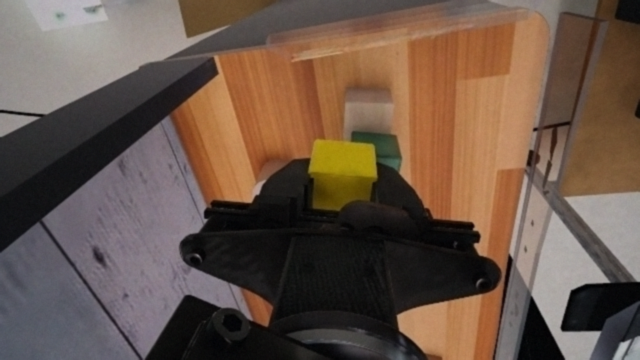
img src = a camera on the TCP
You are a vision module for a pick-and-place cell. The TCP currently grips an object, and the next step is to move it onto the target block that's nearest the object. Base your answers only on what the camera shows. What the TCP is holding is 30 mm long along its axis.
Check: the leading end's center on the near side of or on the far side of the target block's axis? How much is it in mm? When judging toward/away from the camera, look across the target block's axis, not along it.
16.9 mm to the near side

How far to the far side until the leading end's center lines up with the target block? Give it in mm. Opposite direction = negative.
16.9
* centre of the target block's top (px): [373, 177]
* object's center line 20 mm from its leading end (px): [340, 188]
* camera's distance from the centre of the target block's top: 19.6 cm
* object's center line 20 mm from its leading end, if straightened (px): [340, 187]

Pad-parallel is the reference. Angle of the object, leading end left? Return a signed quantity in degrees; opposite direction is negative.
0
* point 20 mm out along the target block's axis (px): [374, 198]
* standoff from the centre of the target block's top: 15.3 mm
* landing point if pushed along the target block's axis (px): [343, 151]
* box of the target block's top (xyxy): [345, 153, 403, 200]

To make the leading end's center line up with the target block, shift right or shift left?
right
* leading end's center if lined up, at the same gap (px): [374, 193]
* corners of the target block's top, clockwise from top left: [350, 153], [403, 157], [394, 200], [345, 196]
